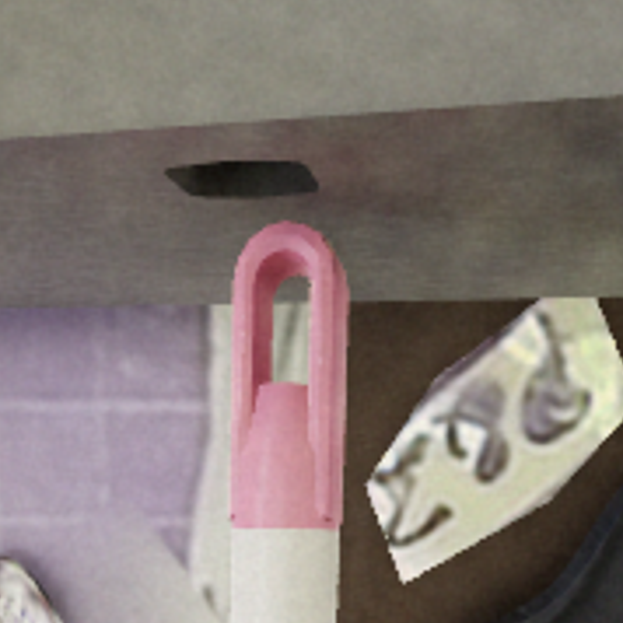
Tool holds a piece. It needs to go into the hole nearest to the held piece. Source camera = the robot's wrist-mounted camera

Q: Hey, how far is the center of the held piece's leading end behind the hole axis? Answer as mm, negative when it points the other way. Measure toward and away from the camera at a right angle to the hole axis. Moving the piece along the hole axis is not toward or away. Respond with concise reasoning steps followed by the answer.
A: Leading end at [293, 230], hole at [244, 180]
Gap along the axis ≈ 3.2 mm
Pushed straight in, it lands at [293, 198]
Its miss has a component of 16.1 px away from the viewer
Scale that way ≈ 2.65 px/mm
Offset = 16.1 / 2.65 = 6.1 mm
=> 6.1

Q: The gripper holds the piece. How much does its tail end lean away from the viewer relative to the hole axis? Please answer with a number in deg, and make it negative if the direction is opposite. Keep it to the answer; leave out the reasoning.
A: -7
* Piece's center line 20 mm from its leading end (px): [288, 416]
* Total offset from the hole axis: 8.1 mm
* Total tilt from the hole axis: 7°
